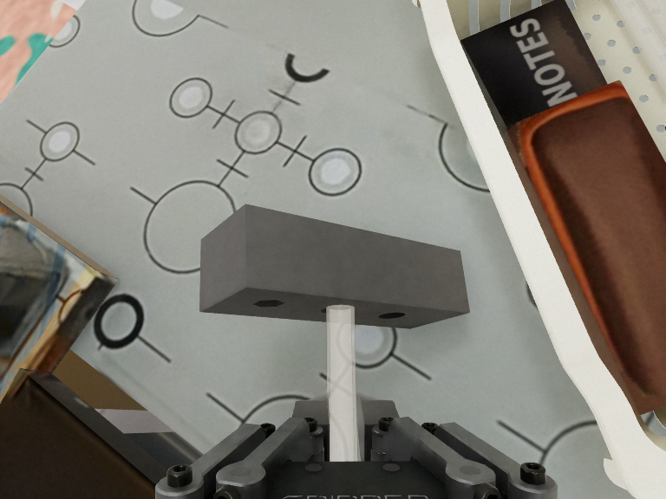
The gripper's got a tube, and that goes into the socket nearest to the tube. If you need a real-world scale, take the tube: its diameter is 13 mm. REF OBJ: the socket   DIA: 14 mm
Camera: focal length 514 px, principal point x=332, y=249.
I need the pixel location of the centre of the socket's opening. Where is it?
x=335, y=310

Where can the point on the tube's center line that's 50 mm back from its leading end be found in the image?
x=341, y=422

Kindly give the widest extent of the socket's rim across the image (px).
29 px

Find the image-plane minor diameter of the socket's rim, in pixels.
7 px

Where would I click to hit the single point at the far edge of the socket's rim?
x=335, y=313

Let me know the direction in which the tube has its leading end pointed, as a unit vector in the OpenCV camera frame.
[-0.01, -0.95, 0.32]

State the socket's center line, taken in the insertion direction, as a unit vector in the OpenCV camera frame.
[-0.07, -0.94, 0.33]

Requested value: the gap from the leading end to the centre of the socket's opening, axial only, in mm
0.5 mm

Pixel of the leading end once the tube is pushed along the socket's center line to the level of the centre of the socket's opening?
x=340, y=306

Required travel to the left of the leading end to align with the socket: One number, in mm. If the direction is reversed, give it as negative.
+2.3

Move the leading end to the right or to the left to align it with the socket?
left

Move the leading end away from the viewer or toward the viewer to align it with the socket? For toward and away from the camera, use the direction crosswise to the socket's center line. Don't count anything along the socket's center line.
away

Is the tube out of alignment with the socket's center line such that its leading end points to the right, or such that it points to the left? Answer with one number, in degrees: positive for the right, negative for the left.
+3
